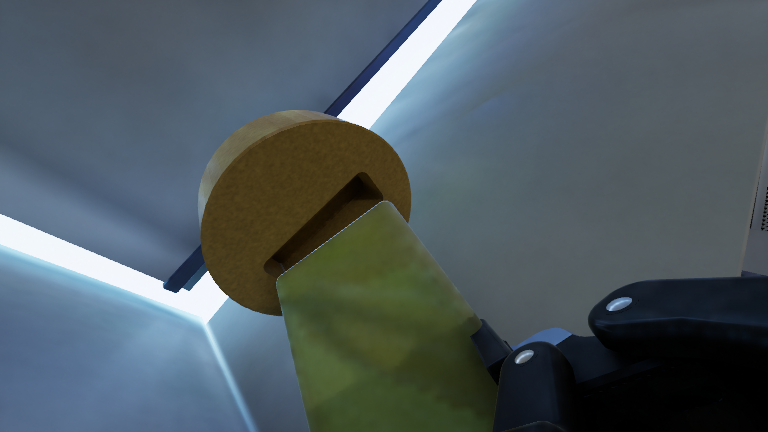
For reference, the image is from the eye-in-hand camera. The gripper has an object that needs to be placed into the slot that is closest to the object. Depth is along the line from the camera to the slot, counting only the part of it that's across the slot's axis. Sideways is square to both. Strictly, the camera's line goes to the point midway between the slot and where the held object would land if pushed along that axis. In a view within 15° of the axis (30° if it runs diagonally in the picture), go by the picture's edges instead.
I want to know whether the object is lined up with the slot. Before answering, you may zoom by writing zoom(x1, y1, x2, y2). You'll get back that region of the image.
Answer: zoom(250, 0, 650, 400)
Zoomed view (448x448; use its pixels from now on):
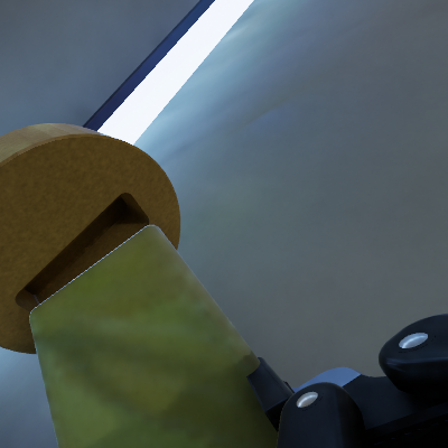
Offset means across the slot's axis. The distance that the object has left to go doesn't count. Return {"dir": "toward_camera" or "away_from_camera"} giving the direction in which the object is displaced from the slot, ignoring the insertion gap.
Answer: {"dir": "away_from_camera"}
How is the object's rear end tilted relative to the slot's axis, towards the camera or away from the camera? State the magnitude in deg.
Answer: 10 degrees away
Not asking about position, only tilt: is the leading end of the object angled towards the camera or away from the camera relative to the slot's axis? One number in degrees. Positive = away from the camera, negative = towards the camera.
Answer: -10
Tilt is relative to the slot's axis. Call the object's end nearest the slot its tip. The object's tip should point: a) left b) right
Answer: a
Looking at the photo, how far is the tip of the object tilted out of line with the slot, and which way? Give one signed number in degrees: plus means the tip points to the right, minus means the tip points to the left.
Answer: 11°
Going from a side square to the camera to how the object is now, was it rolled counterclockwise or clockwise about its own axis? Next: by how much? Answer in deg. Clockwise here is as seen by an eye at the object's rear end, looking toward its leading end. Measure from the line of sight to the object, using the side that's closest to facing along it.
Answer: 17 degrees counterclockwise
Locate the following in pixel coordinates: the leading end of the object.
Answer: (100, 275)
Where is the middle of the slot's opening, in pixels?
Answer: (87, 258)
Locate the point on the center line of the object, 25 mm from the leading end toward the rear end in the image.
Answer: (121, 320)
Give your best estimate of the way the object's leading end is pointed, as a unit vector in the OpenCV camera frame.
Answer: [-0.44, -0.63, 0.64]
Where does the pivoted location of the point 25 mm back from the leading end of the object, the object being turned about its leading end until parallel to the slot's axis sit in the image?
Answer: (127, 307)
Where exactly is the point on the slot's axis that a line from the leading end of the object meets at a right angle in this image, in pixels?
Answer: (96, 268)
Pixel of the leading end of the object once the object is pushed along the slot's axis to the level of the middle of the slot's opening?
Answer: (91, 265)
